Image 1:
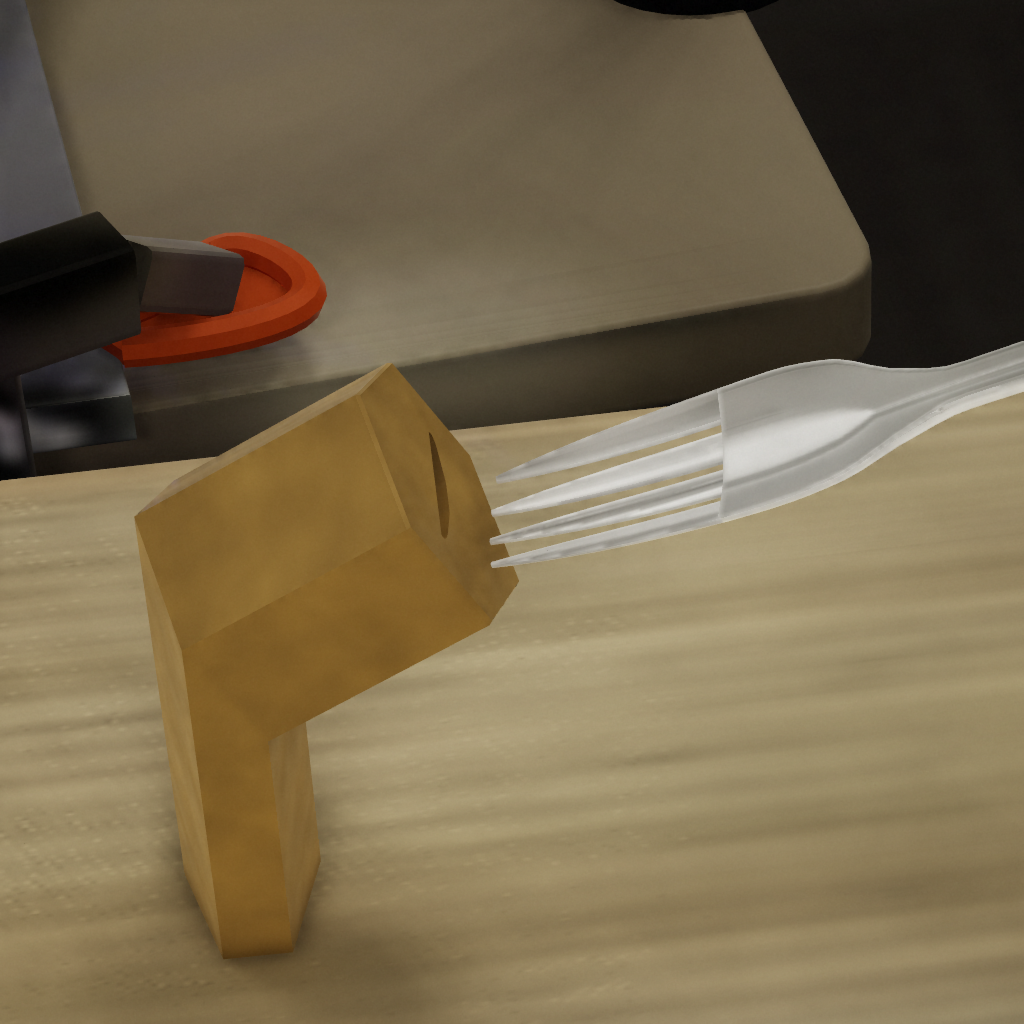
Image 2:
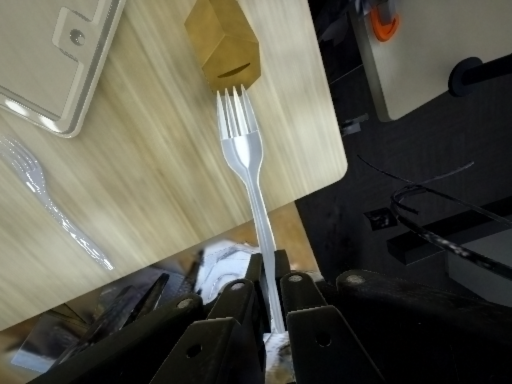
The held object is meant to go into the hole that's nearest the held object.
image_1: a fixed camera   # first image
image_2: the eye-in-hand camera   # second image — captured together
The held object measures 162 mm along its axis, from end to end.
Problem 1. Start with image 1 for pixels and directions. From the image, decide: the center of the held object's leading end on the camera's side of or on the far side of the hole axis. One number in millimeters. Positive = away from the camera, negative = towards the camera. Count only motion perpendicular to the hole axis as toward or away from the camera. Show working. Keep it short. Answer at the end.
Image 1: leading end at [490, 525], hole at [441, 490]
Image 2: leading end at [229, 87], hole at [234, 71]
Let g be the gap along the axis, d the offset away from image 1's camera, and s the offset downward in image 1
s ≈ 7.7 mm
In image 1 it looks 3.7 mm out along the axis: 0.96 g + 0.29 d = 3.7
In image 2 it looks -7.1 mm across the axis (right is positive): 0.68 d - 0.73 s = -7.1
Solving: g = 4.5 mm, d = -2.2 mm
Answer: -2.2
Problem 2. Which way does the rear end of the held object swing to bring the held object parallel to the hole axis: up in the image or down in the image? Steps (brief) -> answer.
Leading end at [490, 525]
50 mm back along its center line: [819, 431]
If it were straight, that would be at [796, 362]
The difference has a component of 71.1 px down in the image
At about 7.26 px/mm, that's 71.1 / 7.26 = 9.8 mm
Its rear end leans asin(9.8 / 50) = 11° that way, so its leading end points up in the image
Answer: up
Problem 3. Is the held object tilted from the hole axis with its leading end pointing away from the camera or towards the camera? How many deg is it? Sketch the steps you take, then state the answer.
If it were straight, the held object would be seen about 74° from end-on
It's seen about 70° from end-on
Its rear end leans 74 - 70 = 4° towards the camera, so its leading end points away from the camera
Answer: away, 4°
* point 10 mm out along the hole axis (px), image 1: [500, 458]
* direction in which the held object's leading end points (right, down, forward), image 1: [-0.91, 0.26, 0.33]
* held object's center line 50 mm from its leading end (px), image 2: [244, 156]
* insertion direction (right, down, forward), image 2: [-0.37, -0.91, 0.21]
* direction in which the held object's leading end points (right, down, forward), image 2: [-0.22, -0.97, 0.09]
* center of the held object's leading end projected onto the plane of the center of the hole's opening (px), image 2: [227, 82]
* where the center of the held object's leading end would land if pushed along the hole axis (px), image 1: [463, 540]
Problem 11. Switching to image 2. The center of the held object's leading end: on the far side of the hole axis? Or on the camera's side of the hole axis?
far side
